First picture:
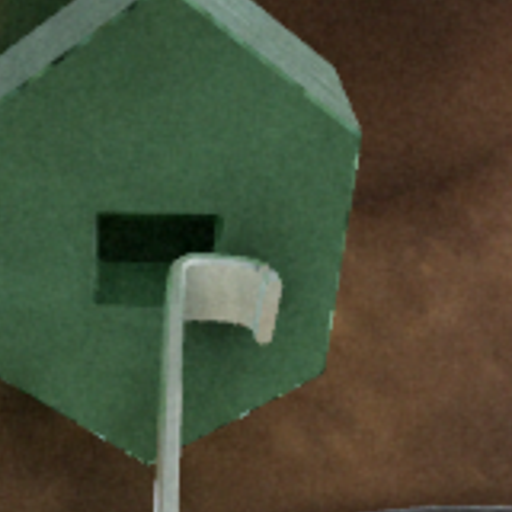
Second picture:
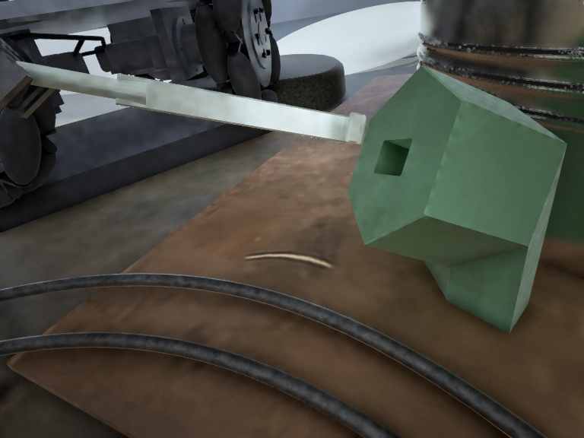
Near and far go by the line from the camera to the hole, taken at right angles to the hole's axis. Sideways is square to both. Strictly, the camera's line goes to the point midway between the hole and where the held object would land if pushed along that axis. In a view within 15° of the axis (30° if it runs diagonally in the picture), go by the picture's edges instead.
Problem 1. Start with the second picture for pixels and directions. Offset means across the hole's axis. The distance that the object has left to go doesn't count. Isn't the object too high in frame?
Yes
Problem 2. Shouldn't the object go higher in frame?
No
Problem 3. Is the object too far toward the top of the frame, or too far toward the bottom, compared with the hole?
Too far toward the top
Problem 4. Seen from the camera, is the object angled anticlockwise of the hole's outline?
No
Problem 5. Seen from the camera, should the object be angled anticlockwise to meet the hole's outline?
Yes
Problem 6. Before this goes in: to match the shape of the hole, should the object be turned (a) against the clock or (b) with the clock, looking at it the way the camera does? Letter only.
a
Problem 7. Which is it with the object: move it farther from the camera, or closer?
Move it farther from the camera, 8.3 mm.
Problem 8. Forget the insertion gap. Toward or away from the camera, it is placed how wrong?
Too much toward the camera
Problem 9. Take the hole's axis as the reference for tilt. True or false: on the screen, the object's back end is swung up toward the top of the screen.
False
